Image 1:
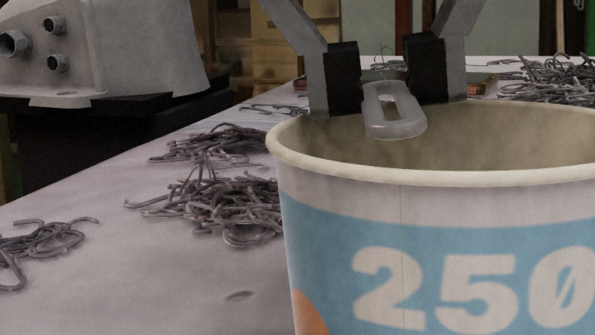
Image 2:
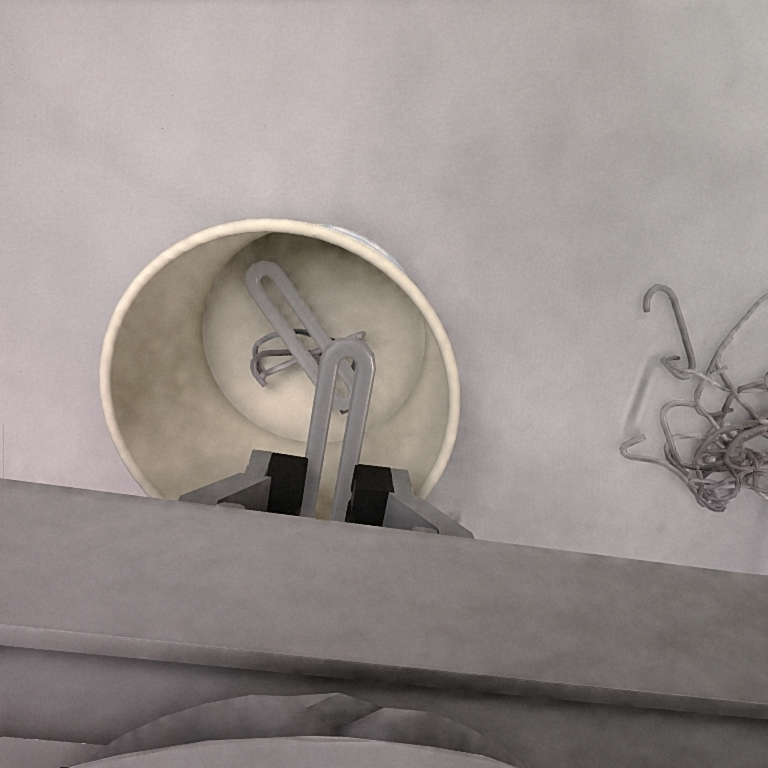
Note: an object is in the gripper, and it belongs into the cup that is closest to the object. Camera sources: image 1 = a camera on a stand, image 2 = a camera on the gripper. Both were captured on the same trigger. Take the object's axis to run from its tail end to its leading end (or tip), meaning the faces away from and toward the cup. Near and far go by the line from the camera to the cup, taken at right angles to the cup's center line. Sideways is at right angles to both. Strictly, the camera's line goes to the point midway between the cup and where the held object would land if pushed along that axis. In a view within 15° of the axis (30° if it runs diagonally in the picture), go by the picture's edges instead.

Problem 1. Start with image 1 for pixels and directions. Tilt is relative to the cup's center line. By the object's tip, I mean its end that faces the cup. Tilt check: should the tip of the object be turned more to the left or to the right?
left
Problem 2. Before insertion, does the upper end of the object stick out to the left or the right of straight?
left
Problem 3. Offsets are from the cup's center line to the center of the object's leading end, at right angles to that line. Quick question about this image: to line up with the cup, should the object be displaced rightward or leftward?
It should be displaced rightward.
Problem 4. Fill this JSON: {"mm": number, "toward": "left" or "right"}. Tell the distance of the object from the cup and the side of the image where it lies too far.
{"mm": 16.9, "toward": "left"}
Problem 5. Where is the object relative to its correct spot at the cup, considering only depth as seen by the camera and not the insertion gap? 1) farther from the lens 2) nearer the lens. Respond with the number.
1
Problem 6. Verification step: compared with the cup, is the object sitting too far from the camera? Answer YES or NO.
YES
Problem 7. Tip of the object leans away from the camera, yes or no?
Yes
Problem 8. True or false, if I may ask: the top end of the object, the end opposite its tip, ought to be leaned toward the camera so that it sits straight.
False
